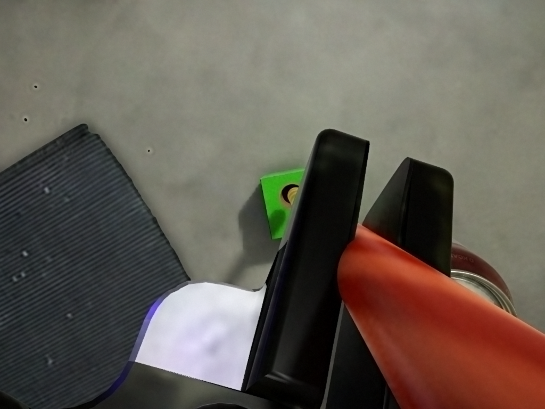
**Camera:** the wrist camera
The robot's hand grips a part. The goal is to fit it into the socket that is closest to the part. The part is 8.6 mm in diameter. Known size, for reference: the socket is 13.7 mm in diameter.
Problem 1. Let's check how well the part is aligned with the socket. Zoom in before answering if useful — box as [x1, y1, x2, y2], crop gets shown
[240, 130, 340, 230]
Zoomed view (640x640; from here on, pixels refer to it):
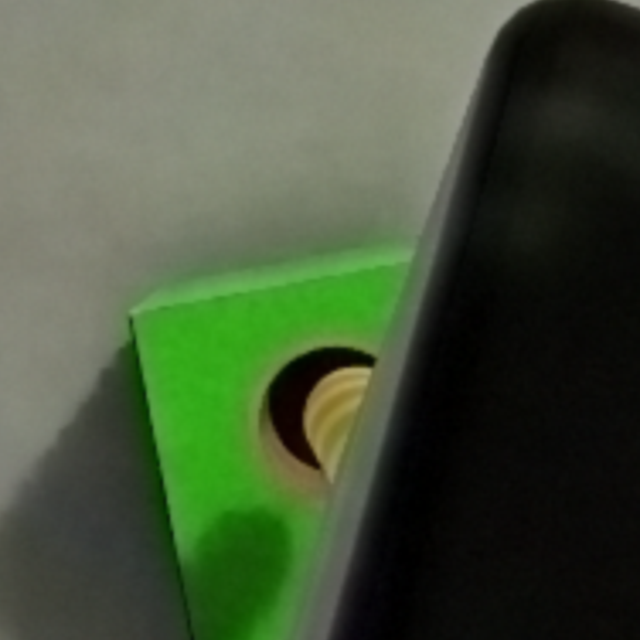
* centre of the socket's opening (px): (336, 424)
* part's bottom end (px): (356, 419)
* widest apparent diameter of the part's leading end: 107 px
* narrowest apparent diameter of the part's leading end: 105 px
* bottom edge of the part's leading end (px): (356, 472)
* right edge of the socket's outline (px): (414, 424)
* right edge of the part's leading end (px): (410, 419)
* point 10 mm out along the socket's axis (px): (333, 437)
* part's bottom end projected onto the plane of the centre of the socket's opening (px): (360, 392)

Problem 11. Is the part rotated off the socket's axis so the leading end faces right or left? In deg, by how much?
Hard to tell from this view: probably between 51.0° left and 20.0° right. I'd look again from closer, or from another side.

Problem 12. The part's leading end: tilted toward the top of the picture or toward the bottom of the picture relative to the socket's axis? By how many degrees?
Can't tell exactly from this view: probably between 36.0° up and 35.0° down. I'd look again from closer, or from another side.

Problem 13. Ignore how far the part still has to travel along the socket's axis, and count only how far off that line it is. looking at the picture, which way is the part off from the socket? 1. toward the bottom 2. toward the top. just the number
2

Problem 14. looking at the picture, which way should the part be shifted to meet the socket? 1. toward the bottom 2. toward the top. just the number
1
